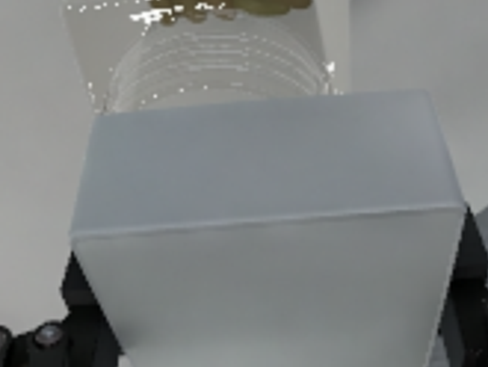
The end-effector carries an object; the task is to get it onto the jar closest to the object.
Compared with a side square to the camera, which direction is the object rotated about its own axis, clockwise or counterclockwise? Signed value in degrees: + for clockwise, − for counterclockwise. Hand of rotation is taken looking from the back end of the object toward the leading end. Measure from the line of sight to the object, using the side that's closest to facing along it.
-2

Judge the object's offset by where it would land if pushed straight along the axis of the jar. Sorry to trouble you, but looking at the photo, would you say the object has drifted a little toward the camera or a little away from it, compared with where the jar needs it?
away

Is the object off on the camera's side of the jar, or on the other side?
the other side

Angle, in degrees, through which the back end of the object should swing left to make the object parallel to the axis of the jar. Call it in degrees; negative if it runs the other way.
0

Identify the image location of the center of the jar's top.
[216, 178]

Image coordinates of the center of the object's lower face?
[271, 213]

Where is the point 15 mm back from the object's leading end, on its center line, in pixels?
[275, 276]

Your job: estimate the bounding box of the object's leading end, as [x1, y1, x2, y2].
[88, 86, 433, 303]

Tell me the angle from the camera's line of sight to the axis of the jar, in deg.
46 deg

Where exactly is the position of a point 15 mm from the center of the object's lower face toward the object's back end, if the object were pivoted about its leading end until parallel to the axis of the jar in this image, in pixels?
[275, 276]

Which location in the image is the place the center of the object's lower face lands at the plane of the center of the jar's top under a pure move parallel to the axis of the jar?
[271, 200]

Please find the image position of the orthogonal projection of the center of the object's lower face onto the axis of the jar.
[216, 191]
